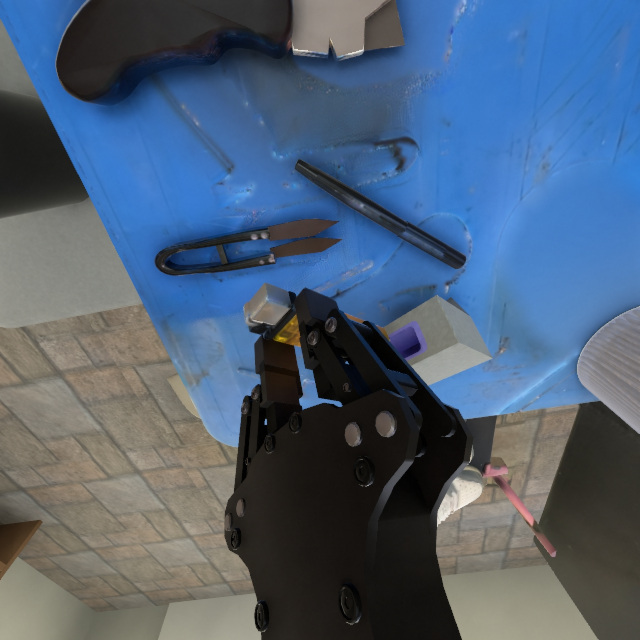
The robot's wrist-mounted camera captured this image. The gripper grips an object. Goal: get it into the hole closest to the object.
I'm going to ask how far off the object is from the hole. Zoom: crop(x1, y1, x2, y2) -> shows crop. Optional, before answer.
crop(240, 240, 450, 450)
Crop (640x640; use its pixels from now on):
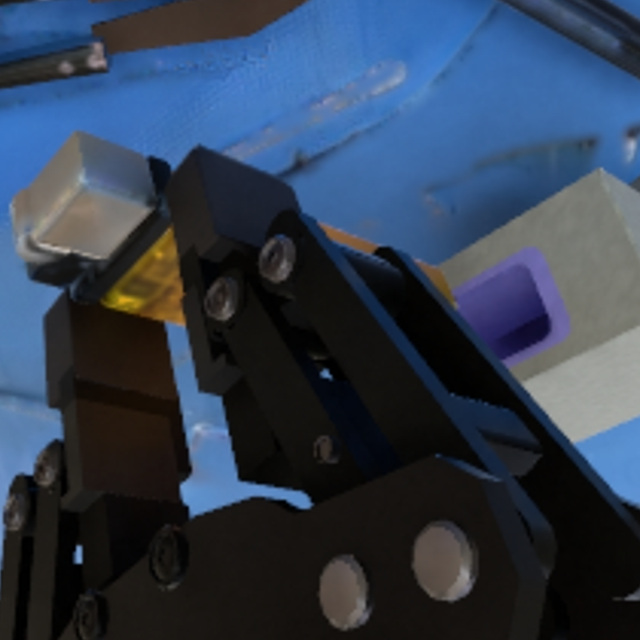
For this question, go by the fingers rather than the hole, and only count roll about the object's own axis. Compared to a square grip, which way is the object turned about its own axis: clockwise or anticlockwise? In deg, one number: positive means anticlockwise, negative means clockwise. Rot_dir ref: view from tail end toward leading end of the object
-2
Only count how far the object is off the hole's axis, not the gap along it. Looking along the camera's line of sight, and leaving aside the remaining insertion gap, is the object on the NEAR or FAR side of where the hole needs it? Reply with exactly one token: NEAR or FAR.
FAR
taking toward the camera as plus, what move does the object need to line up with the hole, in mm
+9.1 mm
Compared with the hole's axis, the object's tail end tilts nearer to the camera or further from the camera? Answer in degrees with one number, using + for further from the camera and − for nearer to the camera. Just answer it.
+2
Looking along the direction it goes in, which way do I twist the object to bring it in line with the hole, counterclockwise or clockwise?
Twist it 6° clockwise.
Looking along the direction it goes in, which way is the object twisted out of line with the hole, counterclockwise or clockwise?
It's twisted 6° counterclockwise out of line.
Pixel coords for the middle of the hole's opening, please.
(476, 329)
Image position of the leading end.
(408, 322)
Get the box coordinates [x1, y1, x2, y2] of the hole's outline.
[407, 258, 555, 397]
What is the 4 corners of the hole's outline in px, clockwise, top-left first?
(407, 325), (525, 258), (555, 333), (429, 397)
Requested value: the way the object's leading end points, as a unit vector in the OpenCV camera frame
[0.74, 0.25, 0.63]
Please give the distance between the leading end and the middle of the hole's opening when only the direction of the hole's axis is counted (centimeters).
0.85
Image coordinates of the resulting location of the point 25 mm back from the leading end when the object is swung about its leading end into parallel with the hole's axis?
(322, 295)
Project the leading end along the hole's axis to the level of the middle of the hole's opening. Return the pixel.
(434, 330)
